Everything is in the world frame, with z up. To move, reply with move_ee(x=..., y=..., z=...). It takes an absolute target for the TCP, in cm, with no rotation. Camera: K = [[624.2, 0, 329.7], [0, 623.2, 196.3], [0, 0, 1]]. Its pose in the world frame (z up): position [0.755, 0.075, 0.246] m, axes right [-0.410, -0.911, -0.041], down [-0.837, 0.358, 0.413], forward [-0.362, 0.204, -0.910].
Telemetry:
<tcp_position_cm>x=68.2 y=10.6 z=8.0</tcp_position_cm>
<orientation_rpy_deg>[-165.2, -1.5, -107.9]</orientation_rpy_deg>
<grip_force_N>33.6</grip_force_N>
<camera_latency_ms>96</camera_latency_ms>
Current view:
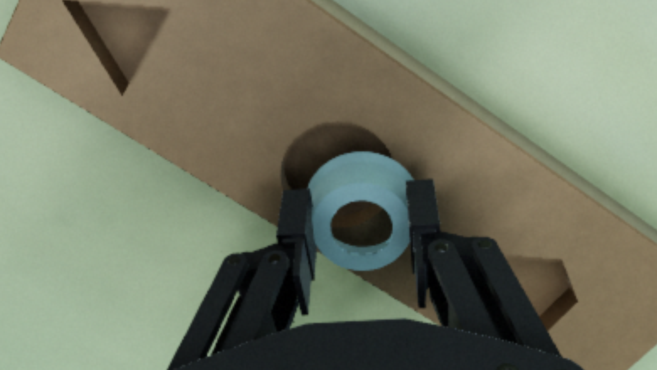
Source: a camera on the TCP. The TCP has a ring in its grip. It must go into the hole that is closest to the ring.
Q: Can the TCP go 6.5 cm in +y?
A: move_ee(x=68.2, y=17.1, z=8.0)
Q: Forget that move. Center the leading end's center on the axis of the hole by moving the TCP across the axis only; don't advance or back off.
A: move_ee(x=69.1, y=11.1, z=8.0)
